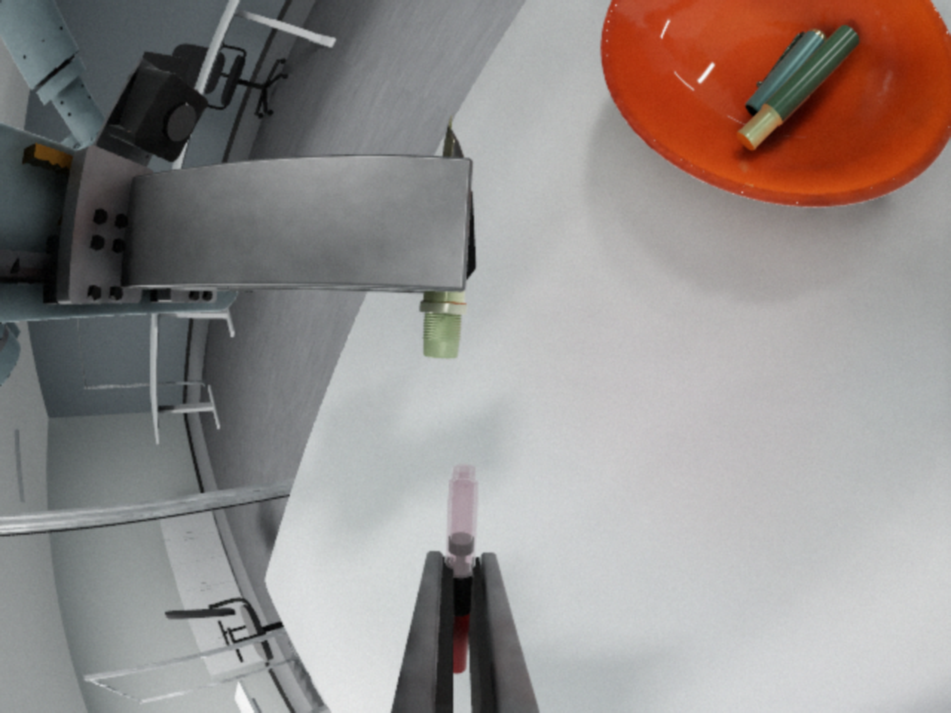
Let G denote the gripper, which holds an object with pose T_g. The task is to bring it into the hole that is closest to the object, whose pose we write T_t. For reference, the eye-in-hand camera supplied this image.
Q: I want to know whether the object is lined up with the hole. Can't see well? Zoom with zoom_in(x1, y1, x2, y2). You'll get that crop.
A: zoom_in(280, 260, 620, 600)
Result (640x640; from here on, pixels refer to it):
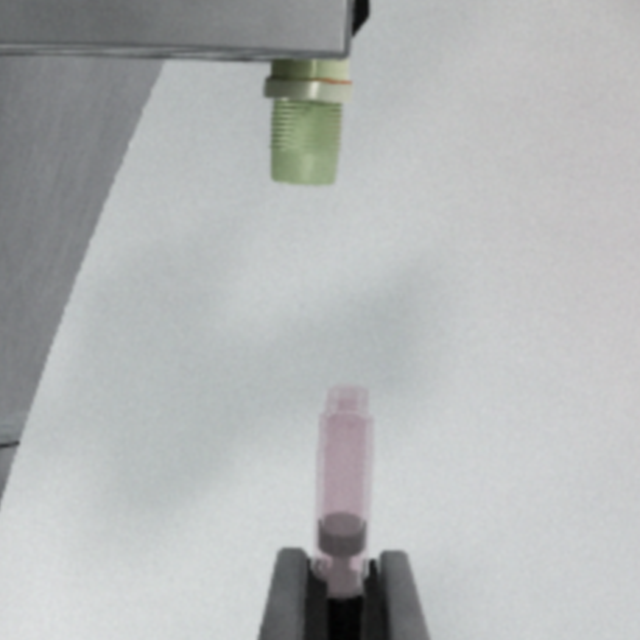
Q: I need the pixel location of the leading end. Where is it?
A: (347, 392)
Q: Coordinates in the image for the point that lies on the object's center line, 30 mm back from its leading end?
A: (340, 584)
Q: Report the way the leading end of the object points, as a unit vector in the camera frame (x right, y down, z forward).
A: [0.05, -0.99, -0.12]
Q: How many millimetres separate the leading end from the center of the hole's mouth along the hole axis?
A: 25.3 mm
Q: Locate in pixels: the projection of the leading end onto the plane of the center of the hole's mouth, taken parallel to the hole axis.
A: (360, 191)
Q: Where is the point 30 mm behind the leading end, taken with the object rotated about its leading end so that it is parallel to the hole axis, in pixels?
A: (335, 585)
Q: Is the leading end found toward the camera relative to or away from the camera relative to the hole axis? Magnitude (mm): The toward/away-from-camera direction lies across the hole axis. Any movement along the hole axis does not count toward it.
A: Can't tell exactly from this view: probably between 17.0 mm toward and 5.0 mm toward. A closer look or another angle would help.
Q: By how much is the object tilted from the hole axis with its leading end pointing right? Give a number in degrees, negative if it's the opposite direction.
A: -1
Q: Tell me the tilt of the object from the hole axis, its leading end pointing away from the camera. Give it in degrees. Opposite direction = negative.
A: -1
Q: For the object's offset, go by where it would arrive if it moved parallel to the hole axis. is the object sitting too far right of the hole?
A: yes
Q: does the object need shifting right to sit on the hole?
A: no
